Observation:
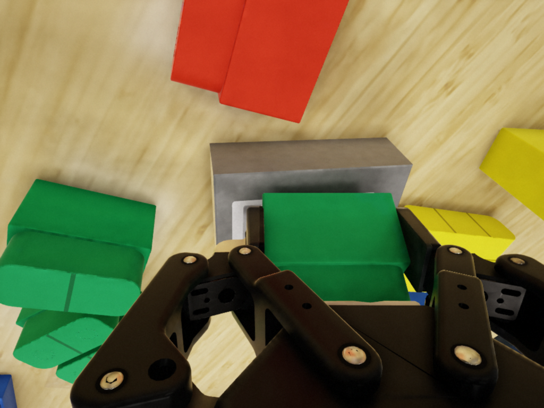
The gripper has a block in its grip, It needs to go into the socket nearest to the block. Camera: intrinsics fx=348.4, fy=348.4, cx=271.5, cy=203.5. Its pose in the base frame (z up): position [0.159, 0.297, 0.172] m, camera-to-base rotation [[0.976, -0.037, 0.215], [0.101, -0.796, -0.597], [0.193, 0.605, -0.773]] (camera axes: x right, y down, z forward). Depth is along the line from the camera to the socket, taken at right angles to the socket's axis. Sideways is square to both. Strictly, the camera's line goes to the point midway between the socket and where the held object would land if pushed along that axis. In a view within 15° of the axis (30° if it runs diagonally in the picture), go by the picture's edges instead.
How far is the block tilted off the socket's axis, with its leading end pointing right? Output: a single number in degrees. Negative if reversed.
+14
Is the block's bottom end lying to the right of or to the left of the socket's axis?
right
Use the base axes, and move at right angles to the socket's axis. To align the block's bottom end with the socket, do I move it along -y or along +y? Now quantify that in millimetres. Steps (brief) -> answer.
Move right ≈ -13.6 mm, along [0.89, 0.46, 0.00]
Move to the far side ≈ 15.0 mm, along [0.46, -0.89, 0.00]
y: -13.6 × 0.46 + 15.0 × -0.89 = -19.6 mm
So: 19.6 mm -y
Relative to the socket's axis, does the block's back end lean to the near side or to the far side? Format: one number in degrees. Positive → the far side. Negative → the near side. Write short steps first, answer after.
If it were straight, the block would be seen about 44° from end-on
It's seen about 55° from end-on
Its back end leans 55 - 44 = 11° to the far side, so its leading end points to the near side
So: +11
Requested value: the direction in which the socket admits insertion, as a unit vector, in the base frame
[0.00, 0.00, -1.00]
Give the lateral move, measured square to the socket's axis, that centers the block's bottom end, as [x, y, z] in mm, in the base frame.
[-5.1, -19.6, 0.0]
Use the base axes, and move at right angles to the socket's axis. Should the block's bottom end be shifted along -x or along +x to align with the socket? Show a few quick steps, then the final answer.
Move right ≈ -13.6 mm, along [0.89, 0.46, 0.00]
Move to the far side ≈ 15.0 mm, along [0.46, -0.89, 0.00]
x: -13.6 × 0.89 + 15.0 × 0.46 = -5.2 mm
So: -x
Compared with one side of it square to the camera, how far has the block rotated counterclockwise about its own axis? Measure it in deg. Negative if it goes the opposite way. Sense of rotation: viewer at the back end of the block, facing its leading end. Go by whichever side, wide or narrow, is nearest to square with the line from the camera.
-13
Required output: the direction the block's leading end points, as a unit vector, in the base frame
[0.14, 0.27, -0.95]
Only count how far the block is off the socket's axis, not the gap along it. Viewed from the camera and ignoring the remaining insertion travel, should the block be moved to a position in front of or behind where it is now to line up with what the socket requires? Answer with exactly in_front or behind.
behind
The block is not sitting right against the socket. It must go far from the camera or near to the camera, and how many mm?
Far from the camera, by 15.0 mm.
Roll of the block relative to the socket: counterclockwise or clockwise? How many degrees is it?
4° counterclockwise
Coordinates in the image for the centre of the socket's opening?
(302, 226)
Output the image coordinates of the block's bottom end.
(323, 211)
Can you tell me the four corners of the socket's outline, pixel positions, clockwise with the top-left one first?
(243, 205), (364, 197), (351, 244), (242, 255)
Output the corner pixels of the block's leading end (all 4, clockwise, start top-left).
(262, 192), (392, 192), (375, 228), (261, 228)
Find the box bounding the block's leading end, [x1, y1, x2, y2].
[261, 192, 392, 228]
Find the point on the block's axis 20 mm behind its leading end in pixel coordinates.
(327, 245)
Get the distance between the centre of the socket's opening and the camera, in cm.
20.0 cm
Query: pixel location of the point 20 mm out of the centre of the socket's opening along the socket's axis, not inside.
(312, 251)
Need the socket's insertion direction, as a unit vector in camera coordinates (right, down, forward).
[-0.19, -0.60, 0.77]
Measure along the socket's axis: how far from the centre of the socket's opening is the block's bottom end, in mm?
11.1 mm
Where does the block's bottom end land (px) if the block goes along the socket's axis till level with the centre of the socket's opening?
(316, 198)
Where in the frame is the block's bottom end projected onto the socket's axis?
(307, 240)
